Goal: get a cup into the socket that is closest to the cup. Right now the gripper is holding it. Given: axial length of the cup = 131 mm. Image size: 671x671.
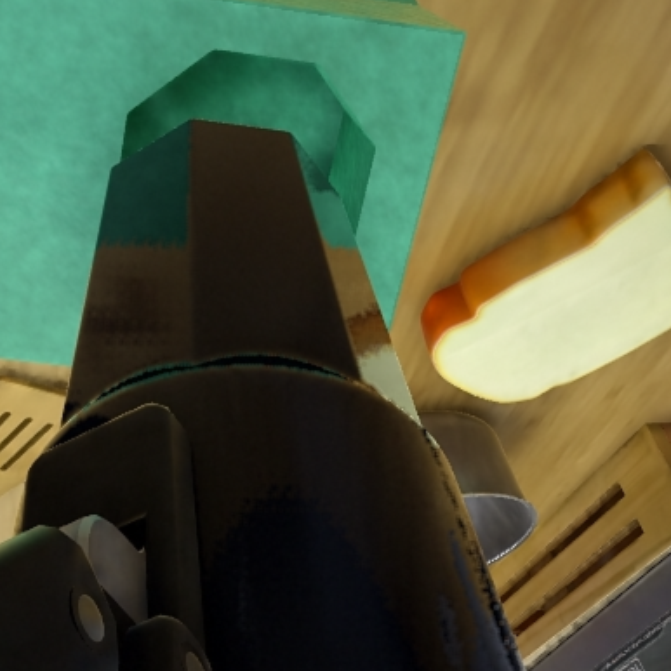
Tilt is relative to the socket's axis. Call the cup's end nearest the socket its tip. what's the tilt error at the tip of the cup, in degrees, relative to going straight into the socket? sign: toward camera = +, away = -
+15.4°

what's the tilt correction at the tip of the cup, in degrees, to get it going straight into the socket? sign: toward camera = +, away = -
-15.4°

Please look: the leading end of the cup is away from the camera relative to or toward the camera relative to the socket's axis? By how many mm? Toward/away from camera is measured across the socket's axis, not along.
0 mm

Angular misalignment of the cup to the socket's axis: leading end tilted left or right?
Right

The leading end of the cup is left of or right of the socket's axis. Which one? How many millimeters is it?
9 mm left

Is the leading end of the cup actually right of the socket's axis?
No

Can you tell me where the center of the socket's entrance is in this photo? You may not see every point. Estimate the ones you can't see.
(243, 179)

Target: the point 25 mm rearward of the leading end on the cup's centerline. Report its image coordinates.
(222, 293)

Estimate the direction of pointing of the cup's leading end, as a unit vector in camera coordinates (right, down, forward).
[0.01, -0.63, 0.78]

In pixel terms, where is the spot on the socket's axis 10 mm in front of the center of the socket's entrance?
(248, 193)

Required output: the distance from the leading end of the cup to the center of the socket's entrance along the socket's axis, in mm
20

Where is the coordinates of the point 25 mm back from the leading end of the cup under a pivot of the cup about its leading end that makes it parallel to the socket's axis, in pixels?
(229, 262)

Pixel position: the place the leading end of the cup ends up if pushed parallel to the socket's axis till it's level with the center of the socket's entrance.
(209, 191)

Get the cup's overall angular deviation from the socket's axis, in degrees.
17.3
